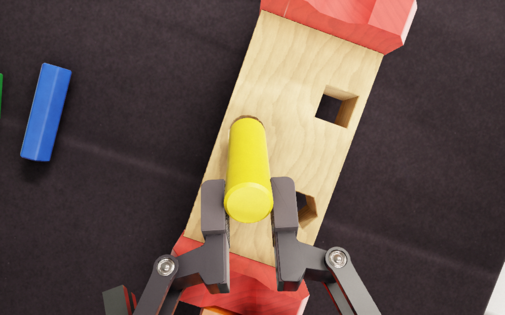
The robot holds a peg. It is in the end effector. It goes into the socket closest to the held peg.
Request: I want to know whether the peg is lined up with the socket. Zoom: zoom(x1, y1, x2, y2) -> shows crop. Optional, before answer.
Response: zoom(160, 20, 340, 200)
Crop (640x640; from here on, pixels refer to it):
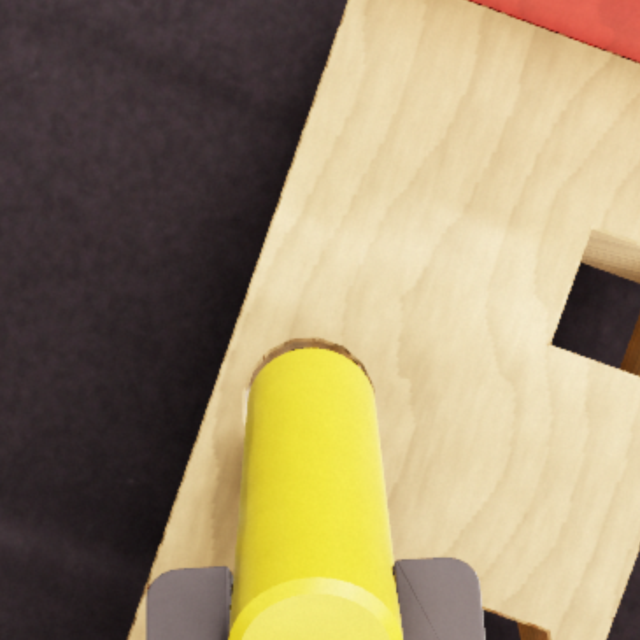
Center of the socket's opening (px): (309, 405)
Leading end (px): (311, 404)
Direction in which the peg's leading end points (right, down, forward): [-0.02, -0.47, 0.88]
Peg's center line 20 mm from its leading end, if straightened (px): (311, 406)
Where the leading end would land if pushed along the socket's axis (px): (311, 404)
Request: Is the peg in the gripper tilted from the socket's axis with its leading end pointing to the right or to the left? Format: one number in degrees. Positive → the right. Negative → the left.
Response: 0
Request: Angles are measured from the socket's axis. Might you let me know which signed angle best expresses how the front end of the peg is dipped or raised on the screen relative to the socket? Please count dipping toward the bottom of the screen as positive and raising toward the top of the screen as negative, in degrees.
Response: -24°
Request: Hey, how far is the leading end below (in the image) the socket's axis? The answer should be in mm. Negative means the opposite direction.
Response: -0.1
